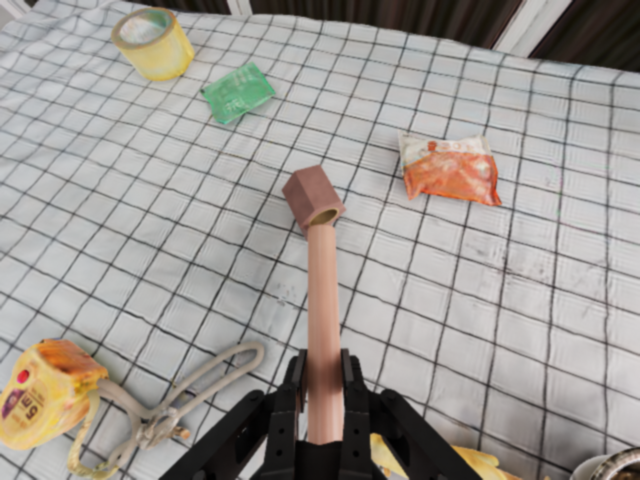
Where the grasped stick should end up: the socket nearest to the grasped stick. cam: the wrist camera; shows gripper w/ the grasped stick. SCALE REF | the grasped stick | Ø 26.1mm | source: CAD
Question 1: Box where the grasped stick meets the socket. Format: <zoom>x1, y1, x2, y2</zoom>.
<zoom>270, 160, 420, 310</zoom>
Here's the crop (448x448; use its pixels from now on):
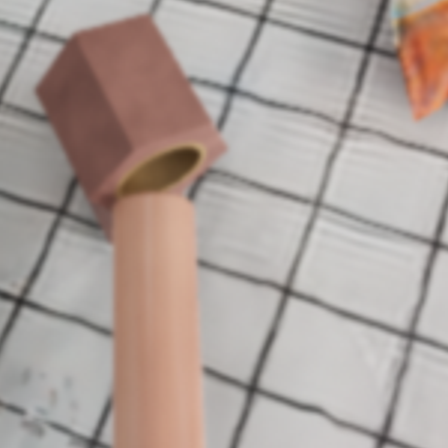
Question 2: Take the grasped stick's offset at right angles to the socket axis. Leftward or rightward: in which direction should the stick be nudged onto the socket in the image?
Rightward
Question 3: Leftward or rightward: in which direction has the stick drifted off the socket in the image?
Leftward
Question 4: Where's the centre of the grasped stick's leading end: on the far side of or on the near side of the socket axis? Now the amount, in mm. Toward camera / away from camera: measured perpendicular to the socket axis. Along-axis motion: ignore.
Can't tell exactly from this view: probably between 6 mm to the near side and 5 mm to the far side. A closer look or another angle would help.
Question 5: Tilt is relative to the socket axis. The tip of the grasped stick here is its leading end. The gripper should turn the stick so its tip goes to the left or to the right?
So the tip goes to the left.
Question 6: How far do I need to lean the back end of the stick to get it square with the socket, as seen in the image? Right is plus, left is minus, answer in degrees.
24°
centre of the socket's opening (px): (161, 173)
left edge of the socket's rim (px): (122, 194)
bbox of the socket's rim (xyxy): [121, 146, 200, 198]
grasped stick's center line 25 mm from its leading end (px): (155, 281)
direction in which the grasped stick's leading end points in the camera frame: [-0.02, -0.95, 0.32]
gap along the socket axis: 8 mm
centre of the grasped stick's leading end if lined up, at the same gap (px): (172, 194)
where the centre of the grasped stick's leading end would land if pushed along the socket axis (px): (142, 185)
